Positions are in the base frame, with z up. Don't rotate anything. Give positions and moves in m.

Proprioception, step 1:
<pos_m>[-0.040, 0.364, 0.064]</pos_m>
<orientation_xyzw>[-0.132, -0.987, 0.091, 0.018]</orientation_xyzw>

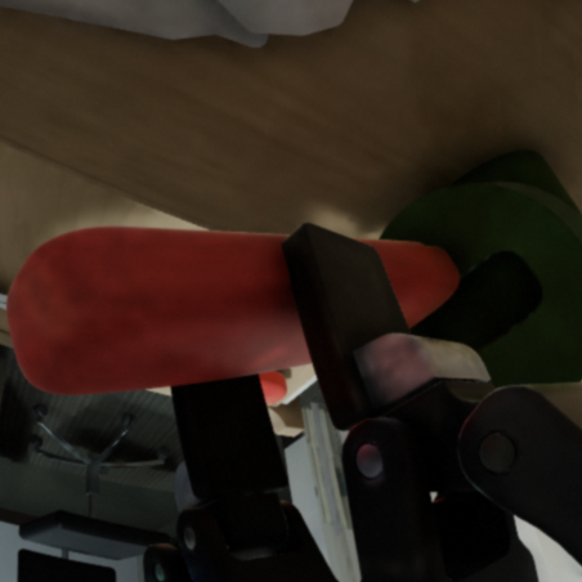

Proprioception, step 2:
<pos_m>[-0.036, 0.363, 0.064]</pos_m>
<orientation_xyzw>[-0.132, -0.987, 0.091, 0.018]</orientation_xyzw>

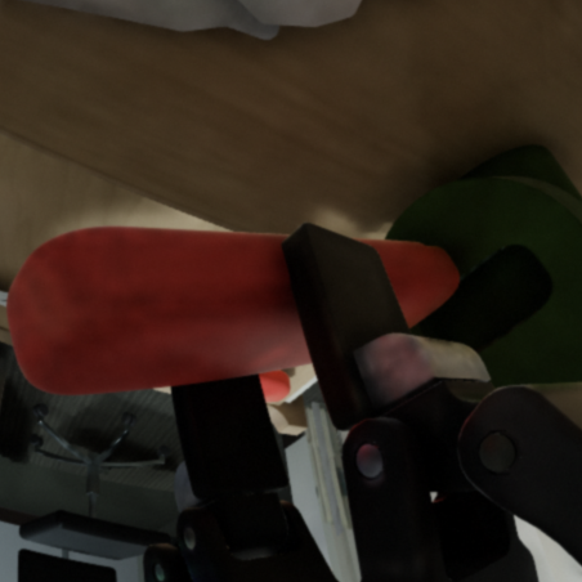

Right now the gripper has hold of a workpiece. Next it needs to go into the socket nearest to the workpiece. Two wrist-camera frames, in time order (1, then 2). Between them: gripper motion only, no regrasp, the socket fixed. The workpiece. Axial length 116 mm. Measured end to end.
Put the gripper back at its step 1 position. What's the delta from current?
[-0.004, 0.001, 0.000]

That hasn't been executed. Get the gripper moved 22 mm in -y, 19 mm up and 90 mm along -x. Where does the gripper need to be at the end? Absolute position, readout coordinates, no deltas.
[-0.126, 0.341, 0.083]
